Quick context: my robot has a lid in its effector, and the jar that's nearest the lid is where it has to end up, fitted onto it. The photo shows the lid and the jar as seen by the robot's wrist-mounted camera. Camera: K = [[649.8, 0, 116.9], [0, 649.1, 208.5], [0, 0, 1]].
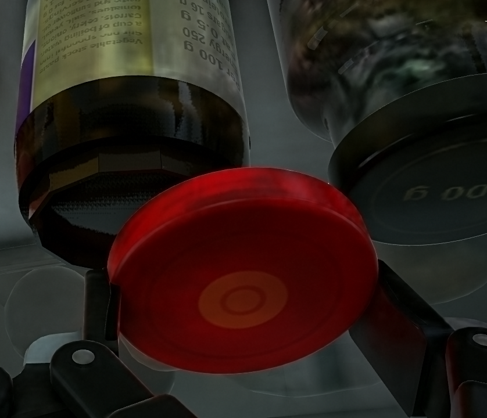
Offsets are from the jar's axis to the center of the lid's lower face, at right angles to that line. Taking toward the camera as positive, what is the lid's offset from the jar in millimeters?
6 mm
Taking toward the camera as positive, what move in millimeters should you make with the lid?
-6 mm
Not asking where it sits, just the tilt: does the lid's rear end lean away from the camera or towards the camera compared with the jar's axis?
Towards
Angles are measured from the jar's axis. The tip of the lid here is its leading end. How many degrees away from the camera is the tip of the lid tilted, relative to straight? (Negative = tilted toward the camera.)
16°
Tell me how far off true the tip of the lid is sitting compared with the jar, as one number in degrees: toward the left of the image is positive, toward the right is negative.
3°
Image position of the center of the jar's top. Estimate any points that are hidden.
[134, 229]
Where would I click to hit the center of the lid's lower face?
[235, 266]
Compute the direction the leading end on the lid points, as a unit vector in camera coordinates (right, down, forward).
[-0.03, -0.67, 0.74]
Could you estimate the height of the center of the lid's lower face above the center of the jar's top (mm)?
16 mm
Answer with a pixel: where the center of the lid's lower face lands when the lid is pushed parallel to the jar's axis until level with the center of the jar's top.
[227, 210]
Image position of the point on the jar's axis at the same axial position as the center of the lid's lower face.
[136, 284]
